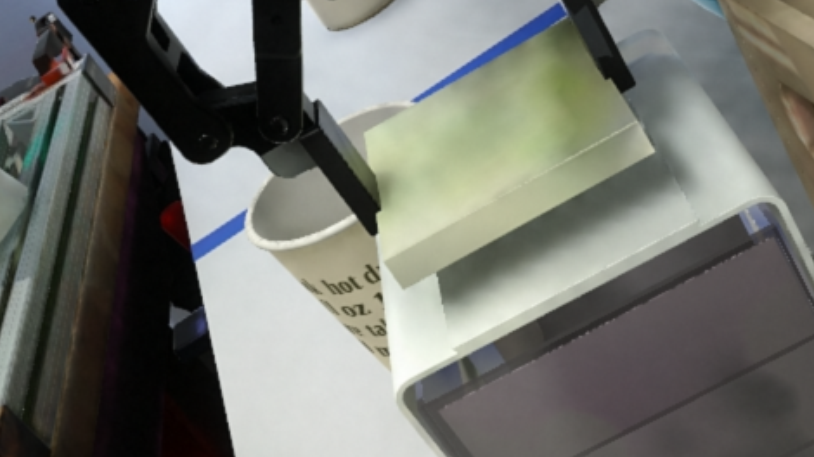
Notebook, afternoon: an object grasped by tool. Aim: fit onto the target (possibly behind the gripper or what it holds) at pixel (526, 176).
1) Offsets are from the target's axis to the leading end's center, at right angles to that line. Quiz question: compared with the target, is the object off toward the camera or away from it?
Toward it
